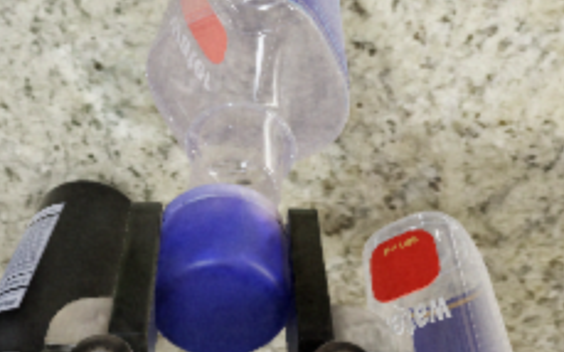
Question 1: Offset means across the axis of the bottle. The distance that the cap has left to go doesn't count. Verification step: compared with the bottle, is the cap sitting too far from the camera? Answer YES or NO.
NO

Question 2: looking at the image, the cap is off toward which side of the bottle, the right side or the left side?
the left side

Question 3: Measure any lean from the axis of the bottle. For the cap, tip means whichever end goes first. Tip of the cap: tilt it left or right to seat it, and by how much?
Right by 5°

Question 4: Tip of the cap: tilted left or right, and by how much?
Left by 5°
